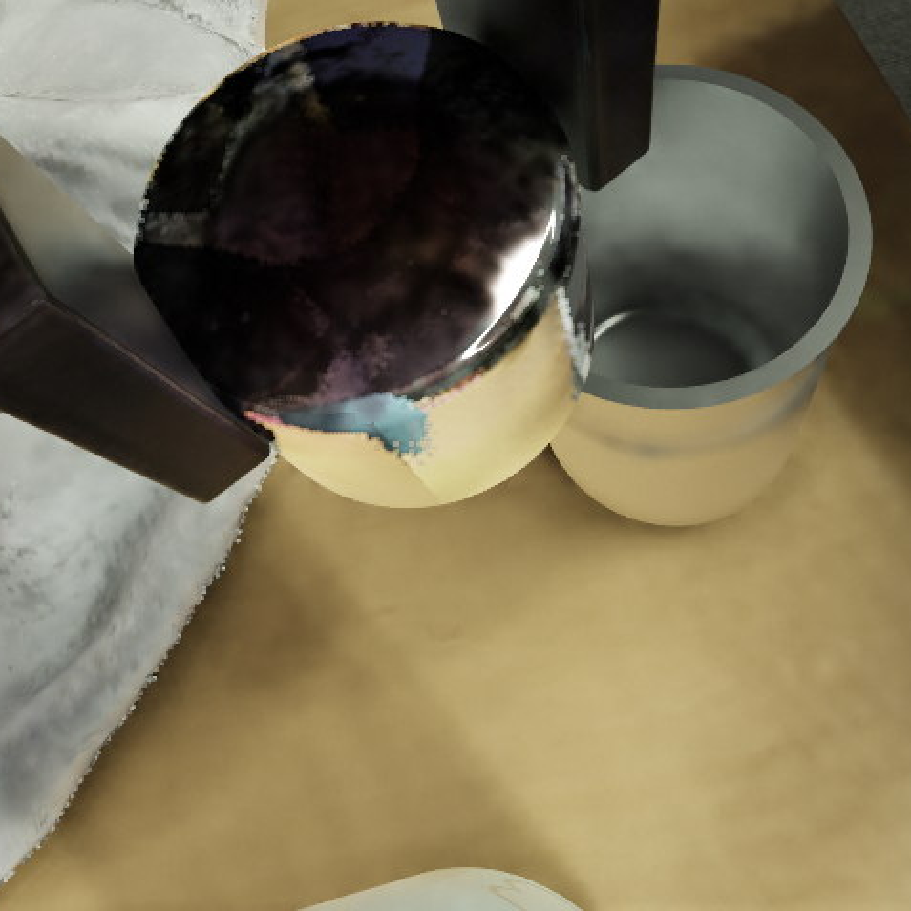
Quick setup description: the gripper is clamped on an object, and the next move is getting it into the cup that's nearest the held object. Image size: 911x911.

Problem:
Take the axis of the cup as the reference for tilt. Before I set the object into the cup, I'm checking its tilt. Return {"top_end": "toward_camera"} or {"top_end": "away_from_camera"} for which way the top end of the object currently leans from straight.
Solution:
{"top_end": "toward_camera"}
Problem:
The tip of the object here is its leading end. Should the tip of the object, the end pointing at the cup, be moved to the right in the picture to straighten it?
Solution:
Yes
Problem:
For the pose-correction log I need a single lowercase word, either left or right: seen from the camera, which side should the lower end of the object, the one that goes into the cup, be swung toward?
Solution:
right
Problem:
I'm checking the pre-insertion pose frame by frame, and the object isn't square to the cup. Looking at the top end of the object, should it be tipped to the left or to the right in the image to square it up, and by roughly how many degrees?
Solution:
To the left, about 2°
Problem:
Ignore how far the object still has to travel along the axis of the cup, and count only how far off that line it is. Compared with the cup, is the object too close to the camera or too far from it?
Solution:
Too close
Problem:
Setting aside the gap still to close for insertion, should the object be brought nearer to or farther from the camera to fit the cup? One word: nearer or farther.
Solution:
farther
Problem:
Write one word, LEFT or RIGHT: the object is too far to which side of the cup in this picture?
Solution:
LEFT
